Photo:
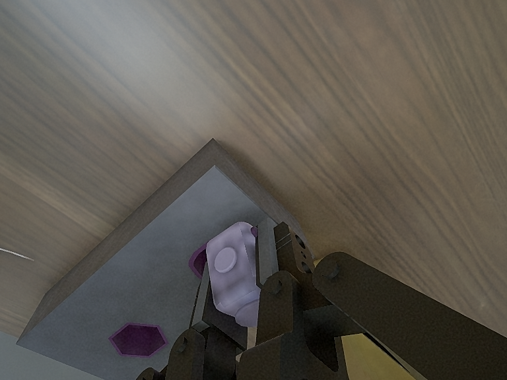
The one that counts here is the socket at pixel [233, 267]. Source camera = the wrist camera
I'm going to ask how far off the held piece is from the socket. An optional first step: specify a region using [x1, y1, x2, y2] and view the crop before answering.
[90, 80, 360, 350]
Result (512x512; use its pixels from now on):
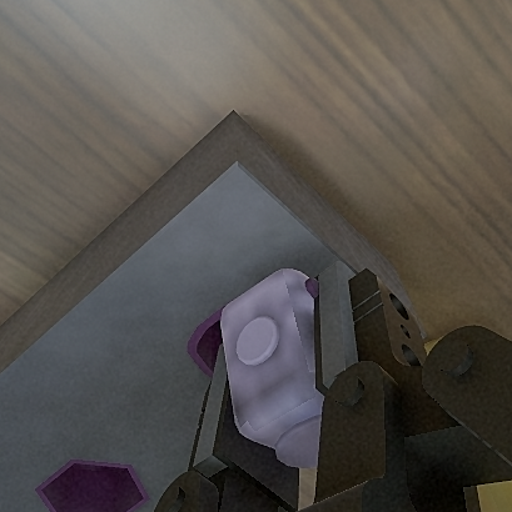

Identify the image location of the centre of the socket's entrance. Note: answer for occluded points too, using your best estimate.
[272, 355]

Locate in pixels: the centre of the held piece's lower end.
[292, 308]

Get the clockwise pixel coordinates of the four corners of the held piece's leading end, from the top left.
[218, 305], [283, 257], [360, 311], [300, 351]

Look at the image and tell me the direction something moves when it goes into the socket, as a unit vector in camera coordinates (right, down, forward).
[-0.14, -0.47, 0.87]

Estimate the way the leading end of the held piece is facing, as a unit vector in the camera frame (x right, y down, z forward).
[-0.21, -0.65, 0.73]

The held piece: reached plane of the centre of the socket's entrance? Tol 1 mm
no

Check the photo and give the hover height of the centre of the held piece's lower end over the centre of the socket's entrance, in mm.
13.6 mm

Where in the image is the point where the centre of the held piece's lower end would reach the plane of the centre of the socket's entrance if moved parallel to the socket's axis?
[286, 275]

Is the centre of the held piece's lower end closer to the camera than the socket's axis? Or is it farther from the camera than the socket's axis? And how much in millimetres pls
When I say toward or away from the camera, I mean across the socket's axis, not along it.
closer, 26.0 mm

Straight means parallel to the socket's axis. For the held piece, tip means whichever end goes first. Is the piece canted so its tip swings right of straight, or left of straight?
Left

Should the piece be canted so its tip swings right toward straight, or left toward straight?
Right

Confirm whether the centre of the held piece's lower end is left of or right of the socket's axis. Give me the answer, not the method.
right

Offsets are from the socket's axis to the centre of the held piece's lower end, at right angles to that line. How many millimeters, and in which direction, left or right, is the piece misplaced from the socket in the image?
7.0 mm, right

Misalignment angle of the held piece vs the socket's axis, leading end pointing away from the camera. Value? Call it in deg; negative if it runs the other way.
-13
